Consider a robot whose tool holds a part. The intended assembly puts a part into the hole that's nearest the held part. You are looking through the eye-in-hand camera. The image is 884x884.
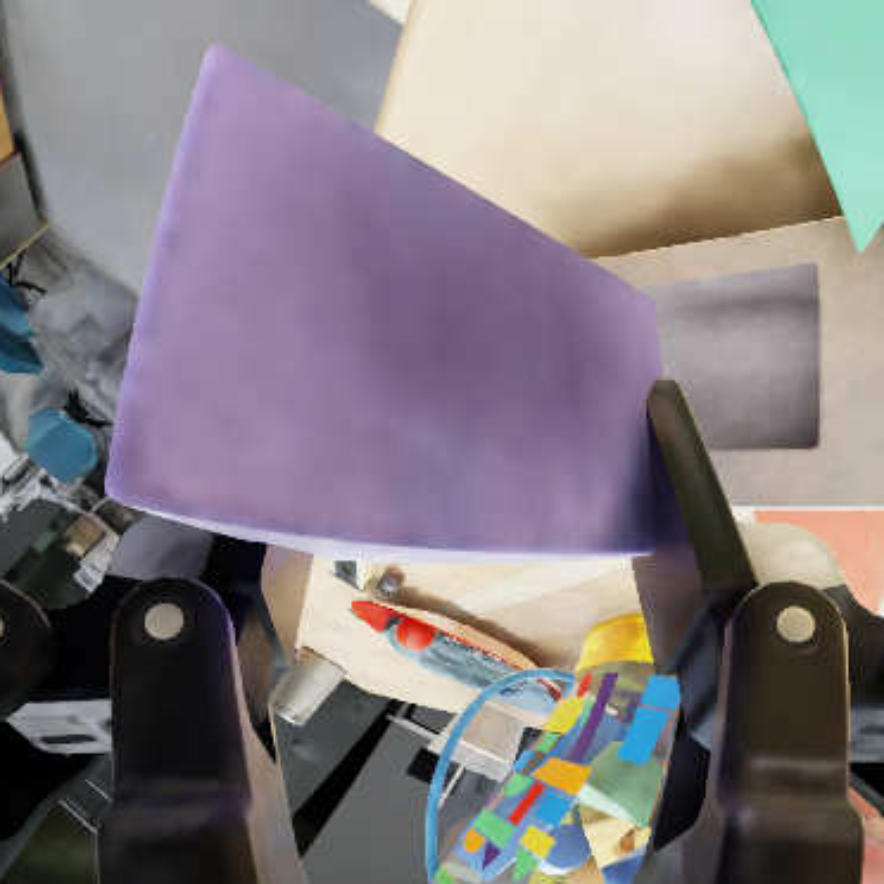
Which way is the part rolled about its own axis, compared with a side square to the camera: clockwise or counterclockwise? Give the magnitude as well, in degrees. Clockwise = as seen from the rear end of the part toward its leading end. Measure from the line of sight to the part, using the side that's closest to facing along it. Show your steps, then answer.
Across its leading end, its midline runs from (470, 564) to (474, 351)
Square to the camera, that would run from (449, 560) to (494, 349)
So it's rolled about 15° counterclockwise
=> counterclockwise, 15°
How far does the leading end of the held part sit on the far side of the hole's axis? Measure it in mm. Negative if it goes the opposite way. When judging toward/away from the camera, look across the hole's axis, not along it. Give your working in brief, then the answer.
Leading end at (472, 455), hole at (660, 364)
Gap along the axis ≈ 51.0 mm
Pushed straight in, it lands at (621, 478)
Its miss has a component of 5.2 px away from the camera
Scale that way ≈ 3.75 px/mm
Offset = 5.2 / 3.75 = 1.4 mm
=> 1.4
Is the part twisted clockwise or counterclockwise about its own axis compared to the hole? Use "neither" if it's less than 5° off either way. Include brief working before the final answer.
Across its leading end, its midline runs from (470, 564) to (474, 351)
Matched to the hole, that would run from (455, 562) to (489, 349)
So it's rolled about 11° counterclockwise
=> counterclockwise
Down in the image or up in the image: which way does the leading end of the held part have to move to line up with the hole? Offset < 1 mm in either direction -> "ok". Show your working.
Leading end at (472, 455), hole at (660, 364)
Gap along the axis ≈ 51.0 mm
Pushed straight in, it lands at (621, 478)
Its miss has a component of 119.9 px down in the image
Scale that way ≈ 4.38 px/mm
Offset = 119.9 / 4.38 = 27.4 mm
=> up
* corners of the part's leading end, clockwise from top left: (345, 385), (658, 296), (678, 553), (332, 559)
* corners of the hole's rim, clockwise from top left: (539, 298), (818, 261), (818, 448), (521, 444)
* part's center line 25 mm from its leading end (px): (360, 431)
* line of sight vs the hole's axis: 30°
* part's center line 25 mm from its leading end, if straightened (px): (360, 432)
